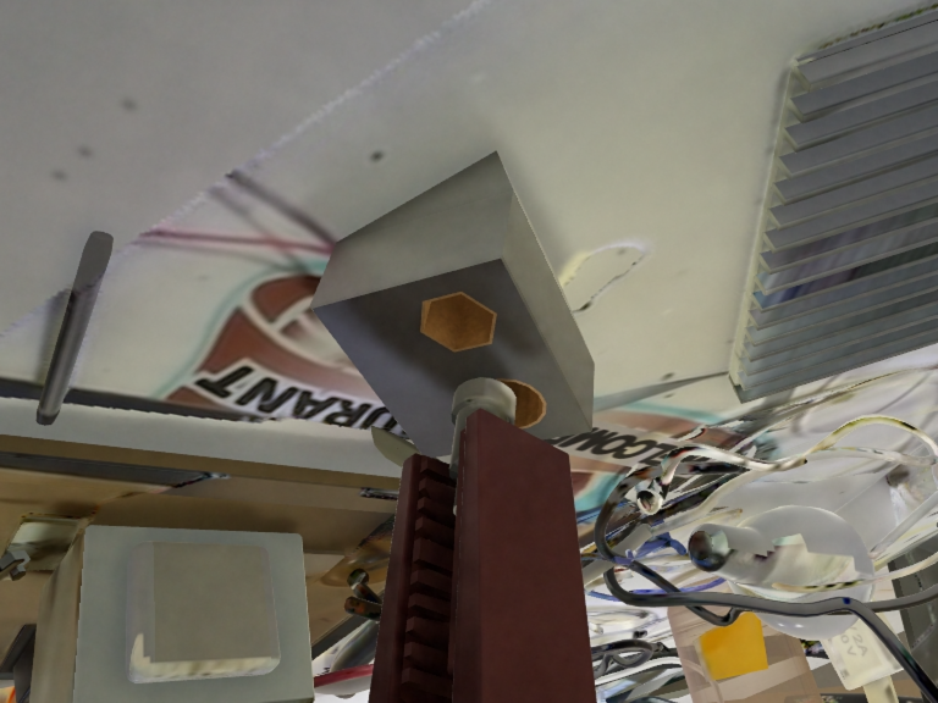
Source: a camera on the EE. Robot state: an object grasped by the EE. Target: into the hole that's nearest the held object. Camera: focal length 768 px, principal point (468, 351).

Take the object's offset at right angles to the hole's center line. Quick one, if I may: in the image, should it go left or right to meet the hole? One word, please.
right

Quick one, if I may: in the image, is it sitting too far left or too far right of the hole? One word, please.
left

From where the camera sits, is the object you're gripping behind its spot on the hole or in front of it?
In front

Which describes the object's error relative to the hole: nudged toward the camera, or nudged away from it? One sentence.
It's nudged toward the camera.
